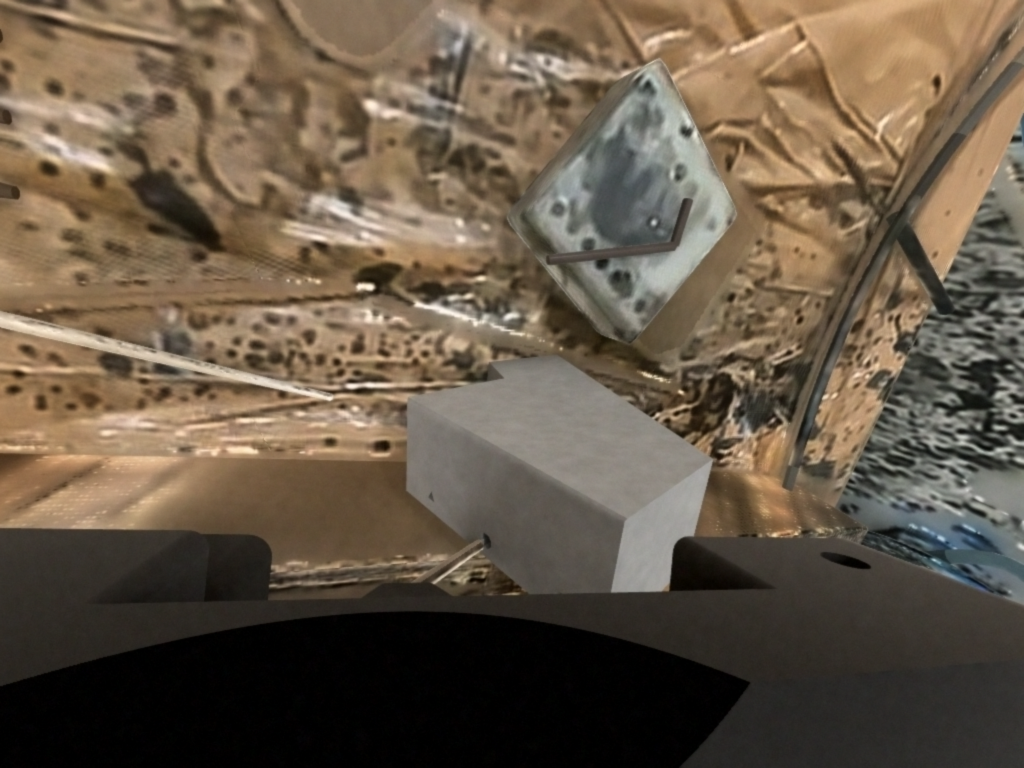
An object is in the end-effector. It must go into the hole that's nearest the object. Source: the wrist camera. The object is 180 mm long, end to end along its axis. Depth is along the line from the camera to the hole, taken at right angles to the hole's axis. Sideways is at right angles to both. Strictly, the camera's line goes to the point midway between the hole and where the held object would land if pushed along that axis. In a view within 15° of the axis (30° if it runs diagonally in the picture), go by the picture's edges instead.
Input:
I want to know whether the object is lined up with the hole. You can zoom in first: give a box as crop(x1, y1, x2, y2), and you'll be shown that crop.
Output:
crop(390, 500, 500, 610)
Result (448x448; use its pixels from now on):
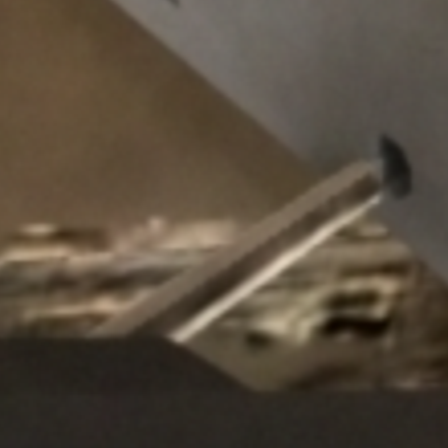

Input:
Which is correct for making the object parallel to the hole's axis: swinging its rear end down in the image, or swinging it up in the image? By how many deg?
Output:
Up, 5°

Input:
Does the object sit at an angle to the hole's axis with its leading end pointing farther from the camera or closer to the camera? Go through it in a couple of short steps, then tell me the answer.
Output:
If it were straight, the object would be seen about 58° from end-on
It's seen about 51° from end-on
Its rear end leans 58 - 51 = 7° closer to the camera, so its leading end points farther from the camera
=> Farther
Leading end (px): (372, 176)
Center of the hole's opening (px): (391, 167)
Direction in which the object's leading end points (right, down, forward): [0.61, -0.16, 0.78]
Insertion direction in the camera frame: [0.72, -0.15, 0.68]
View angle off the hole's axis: 57°
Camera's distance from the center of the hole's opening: 14.7 cm
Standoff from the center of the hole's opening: 1.6 mm
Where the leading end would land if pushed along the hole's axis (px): (388, 168)
